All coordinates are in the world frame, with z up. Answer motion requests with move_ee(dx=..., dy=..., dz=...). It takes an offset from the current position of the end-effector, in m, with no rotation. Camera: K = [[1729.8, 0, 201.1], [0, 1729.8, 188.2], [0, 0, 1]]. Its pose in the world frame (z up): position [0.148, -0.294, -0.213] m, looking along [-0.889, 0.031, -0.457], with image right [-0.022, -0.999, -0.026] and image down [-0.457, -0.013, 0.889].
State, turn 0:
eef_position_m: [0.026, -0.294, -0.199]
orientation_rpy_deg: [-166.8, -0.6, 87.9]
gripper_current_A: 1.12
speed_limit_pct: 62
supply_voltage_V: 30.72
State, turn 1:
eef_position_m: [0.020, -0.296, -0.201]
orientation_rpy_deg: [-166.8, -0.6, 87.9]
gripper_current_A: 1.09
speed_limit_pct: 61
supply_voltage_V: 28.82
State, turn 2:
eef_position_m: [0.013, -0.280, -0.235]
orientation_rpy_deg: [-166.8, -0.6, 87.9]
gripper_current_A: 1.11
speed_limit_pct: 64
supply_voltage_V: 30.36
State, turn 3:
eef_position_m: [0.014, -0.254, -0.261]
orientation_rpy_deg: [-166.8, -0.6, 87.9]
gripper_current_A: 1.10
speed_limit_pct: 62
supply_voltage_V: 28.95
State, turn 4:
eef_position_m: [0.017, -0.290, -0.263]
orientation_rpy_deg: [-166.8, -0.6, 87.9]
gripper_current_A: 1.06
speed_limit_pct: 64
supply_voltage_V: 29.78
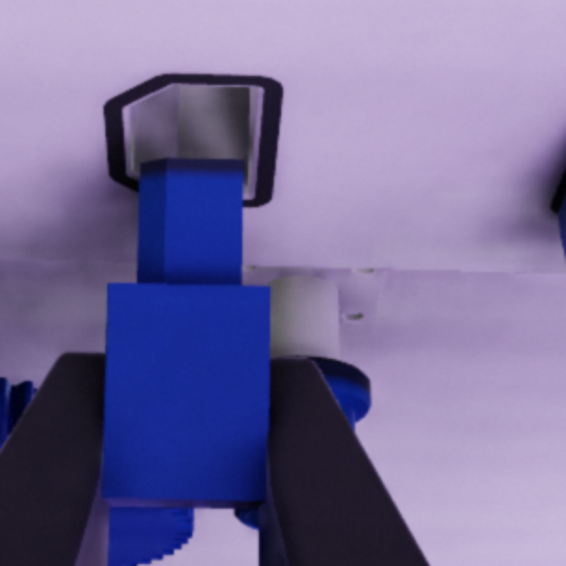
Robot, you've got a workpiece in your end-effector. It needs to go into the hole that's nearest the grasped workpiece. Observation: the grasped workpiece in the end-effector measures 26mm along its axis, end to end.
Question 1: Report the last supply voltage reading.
29.78 V
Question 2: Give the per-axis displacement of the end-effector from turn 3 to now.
[0.003, -0.036, -0.002]
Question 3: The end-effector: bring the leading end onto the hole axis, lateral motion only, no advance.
move_ee(dx=0.000, dy=0.000, dz=0.000)
